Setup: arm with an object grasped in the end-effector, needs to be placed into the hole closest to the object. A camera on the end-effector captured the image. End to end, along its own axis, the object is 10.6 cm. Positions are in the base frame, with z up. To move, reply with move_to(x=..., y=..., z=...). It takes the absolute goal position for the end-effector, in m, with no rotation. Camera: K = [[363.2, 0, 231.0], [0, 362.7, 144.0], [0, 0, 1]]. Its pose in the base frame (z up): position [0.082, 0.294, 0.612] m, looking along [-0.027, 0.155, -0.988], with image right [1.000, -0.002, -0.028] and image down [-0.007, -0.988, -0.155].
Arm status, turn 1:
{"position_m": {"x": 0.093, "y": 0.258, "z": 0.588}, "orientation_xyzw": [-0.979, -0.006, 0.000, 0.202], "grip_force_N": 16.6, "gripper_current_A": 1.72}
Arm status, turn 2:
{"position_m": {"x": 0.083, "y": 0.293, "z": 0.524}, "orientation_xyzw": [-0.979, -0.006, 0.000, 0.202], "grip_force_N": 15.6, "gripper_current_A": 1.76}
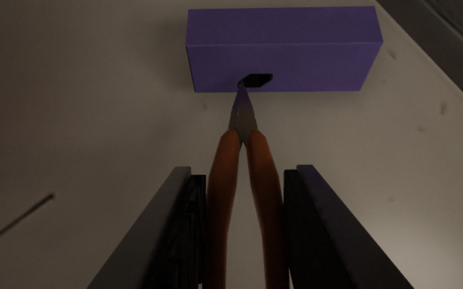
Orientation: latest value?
[-0.979, -0.006, 0.000, 0.202]

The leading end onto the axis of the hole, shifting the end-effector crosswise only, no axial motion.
move_to(x=0.088, y=0.291, z=0.519)

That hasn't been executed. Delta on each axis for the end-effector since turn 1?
{"x": -0.010, "y": 0.035, "z": -0.064}

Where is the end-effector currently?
{"x": 0.083, "y": 0.293, "z": 0.524}
